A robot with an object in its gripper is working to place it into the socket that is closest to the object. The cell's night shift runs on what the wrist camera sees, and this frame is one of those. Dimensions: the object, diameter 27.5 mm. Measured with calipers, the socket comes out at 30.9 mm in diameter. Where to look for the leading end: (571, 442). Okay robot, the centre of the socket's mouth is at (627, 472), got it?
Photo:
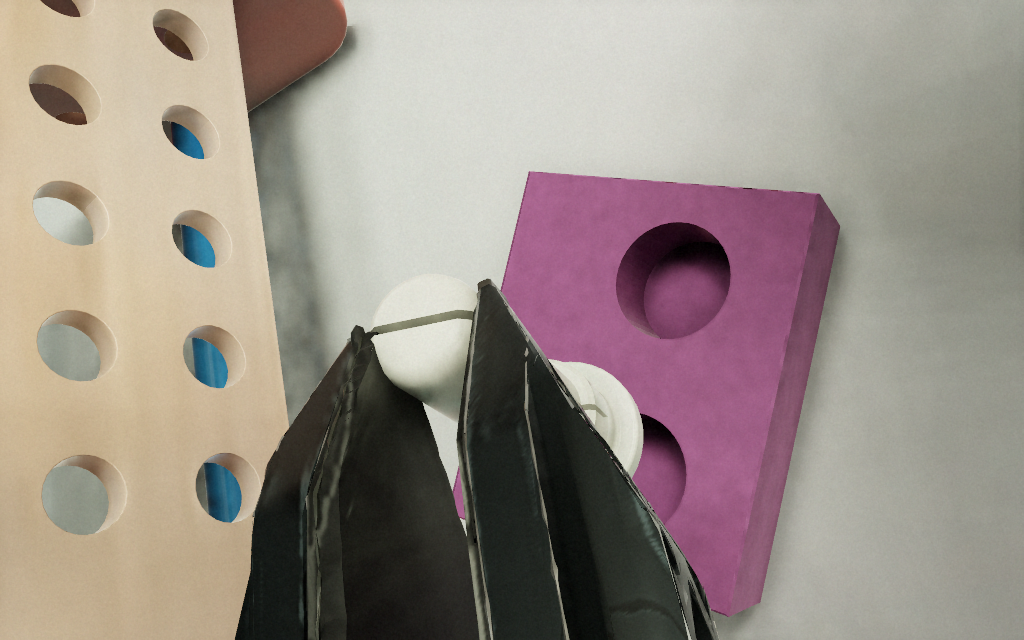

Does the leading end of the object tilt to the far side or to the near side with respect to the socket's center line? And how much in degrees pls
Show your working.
Leading end at (571, 442)
50 mm back along its center line: (446, 346)
If it were straight, that would be at (400, 423)
The difference has a component of 32.5 px to the near side
At about 6.11 px/mm, that's 32.5 / 6.11 = 5.3 mm
Its tail end leans asin(5.3 / 50) = 6° that way, so its leading end points to the far side
=> far side, 6°
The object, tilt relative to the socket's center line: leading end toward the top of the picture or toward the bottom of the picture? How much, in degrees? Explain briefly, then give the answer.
Leading end at (571, 442)
50 mm back along its center line: (446, 346)
If it were straight, that would be at (400, 423)
The difference has a component of 79.4 px toward the top of the picture
At about 7.63 px/mm, that's 79.4 / 7.63 = 10.4 mm
Its tail end leans asin(10.4 / 50) = 12° that way, so its leading end points toward the bottom of the picture
=> down, 12°
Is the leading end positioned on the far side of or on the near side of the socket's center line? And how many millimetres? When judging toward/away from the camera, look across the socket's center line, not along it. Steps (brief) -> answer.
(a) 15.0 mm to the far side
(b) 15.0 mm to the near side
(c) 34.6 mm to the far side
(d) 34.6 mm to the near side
Leading end at (571, 442), socket at (627, 472)
Gap along the axis ≈ 62.3 mm
Pushed straight in, it lands at (685, 454)
Its miss has a component of 56.9 px to the near side
Scale that way ≈ 3.79 px/mm
Offset = 56.9 / 3.79 = 15.0 mm
=> b
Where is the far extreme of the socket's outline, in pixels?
(573, 468)
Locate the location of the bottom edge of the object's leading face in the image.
(561, 517)
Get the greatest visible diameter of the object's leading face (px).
151 px
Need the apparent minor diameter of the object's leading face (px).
138 px
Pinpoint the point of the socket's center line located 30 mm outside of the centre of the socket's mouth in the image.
(575, 470)
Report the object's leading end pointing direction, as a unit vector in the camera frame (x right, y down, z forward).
[0.39, 0.38, 0.84]
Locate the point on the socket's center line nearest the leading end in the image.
(499, 467)
